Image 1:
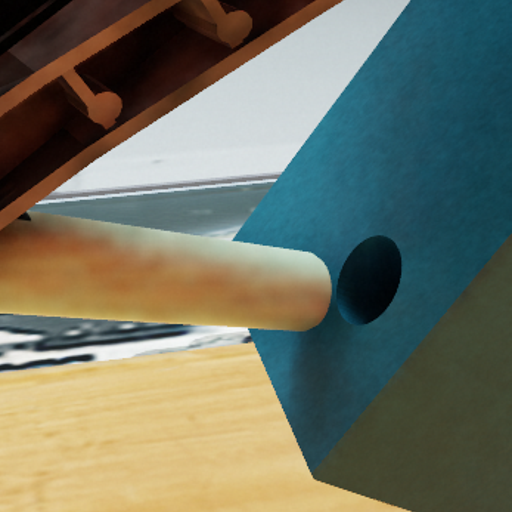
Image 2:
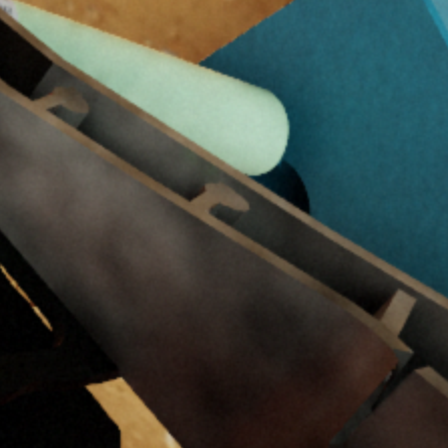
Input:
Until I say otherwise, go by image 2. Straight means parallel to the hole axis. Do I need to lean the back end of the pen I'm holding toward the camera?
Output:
Yes.

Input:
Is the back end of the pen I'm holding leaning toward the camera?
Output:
No.

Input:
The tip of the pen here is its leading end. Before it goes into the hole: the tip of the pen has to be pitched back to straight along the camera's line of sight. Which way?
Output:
Away from the lens

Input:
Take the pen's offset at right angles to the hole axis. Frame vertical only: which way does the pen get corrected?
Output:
Toward the bottom

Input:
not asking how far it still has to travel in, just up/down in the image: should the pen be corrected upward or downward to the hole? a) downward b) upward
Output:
a

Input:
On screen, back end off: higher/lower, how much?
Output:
Higher, 6°
